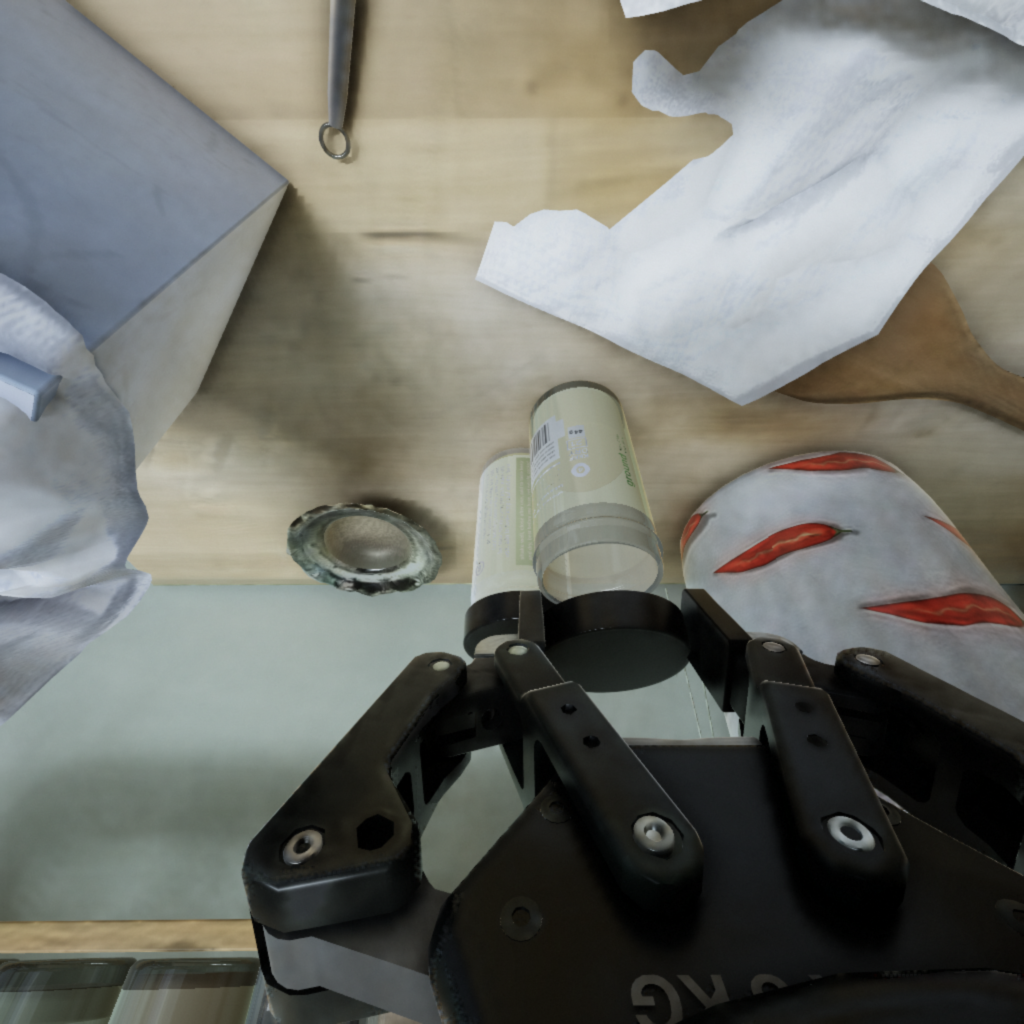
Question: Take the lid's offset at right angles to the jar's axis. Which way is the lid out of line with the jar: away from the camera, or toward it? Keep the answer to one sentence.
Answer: It is out of line away from the camera.
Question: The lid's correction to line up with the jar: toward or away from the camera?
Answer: Toward
